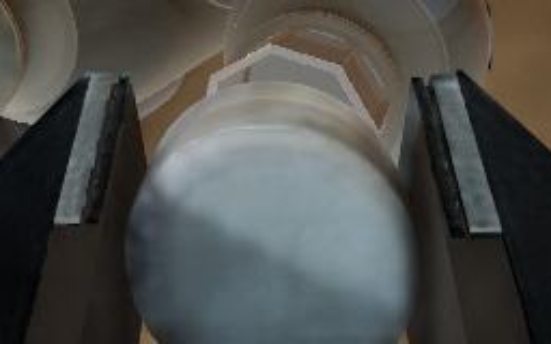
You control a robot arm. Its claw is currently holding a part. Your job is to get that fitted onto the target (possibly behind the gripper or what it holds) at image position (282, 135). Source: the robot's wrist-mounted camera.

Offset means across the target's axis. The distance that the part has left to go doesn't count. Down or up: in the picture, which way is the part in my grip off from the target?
down

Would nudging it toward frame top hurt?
No

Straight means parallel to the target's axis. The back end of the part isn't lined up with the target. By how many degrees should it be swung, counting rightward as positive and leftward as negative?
-13.8°

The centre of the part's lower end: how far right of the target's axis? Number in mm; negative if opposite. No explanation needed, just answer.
1.8

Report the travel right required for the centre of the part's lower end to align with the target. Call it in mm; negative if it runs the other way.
-1.8

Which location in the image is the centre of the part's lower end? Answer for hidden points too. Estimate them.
(271,202)

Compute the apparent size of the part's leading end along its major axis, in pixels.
257 px

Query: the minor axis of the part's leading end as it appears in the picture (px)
239 px

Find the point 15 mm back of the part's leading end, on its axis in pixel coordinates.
(269,258)

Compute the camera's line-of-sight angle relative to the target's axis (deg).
22.9°

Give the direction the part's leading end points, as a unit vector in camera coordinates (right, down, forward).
[0.13, -0.14, 0.98]

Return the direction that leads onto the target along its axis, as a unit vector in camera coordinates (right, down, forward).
[0.36, -0.14, 0.92]

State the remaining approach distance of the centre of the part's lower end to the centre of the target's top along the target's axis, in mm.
13.0 mm

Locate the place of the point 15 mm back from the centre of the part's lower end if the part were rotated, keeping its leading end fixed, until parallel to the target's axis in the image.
(236,255)
